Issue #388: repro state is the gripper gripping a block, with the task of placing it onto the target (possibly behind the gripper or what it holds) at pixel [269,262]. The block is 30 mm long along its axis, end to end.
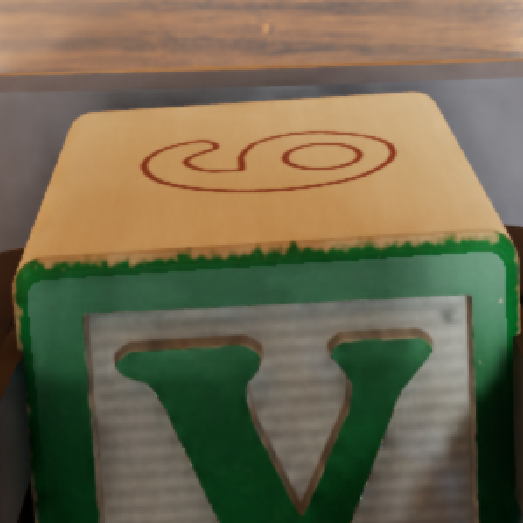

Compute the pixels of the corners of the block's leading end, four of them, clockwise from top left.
[67, 110], [436, 87], [449, 426], [97, 449]
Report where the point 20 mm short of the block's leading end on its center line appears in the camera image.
[272, 397]
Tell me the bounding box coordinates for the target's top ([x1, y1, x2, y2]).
[162, 70, 378, 458]
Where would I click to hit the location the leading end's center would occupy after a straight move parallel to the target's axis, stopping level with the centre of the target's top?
[262, 262]
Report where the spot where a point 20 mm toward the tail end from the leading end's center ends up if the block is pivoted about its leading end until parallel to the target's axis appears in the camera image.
[265, 321]
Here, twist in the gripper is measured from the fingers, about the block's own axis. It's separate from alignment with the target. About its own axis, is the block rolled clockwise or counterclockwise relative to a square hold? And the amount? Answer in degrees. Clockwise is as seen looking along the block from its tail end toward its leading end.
1° counterclockwise
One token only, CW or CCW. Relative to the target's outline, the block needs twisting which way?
CW
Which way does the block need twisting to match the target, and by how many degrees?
Clockwise, 2°
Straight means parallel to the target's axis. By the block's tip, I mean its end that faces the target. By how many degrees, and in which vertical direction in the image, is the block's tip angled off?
15° up
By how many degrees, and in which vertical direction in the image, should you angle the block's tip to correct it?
15° down
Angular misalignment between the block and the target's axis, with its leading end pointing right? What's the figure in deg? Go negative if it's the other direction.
-1
